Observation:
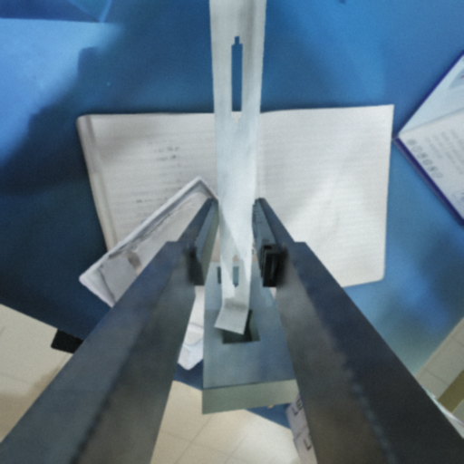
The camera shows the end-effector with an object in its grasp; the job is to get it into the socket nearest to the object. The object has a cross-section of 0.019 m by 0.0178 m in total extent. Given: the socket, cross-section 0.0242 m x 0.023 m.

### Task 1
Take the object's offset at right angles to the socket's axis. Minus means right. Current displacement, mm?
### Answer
5.0 mm
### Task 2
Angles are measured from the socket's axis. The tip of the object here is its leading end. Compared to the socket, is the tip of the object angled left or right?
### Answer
Right.
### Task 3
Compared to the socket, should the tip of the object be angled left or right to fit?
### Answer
Left.
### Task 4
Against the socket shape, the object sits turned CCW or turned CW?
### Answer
CW
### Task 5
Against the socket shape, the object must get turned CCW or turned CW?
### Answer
CCW
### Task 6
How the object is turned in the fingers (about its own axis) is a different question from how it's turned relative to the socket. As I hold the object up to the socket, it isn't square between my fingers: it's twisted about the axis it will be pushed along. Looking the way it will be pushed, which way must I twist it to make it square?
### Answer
Counterclockwise
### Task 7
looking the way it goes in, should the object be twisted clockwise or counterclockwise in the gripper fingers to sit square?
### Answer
counterclockwise
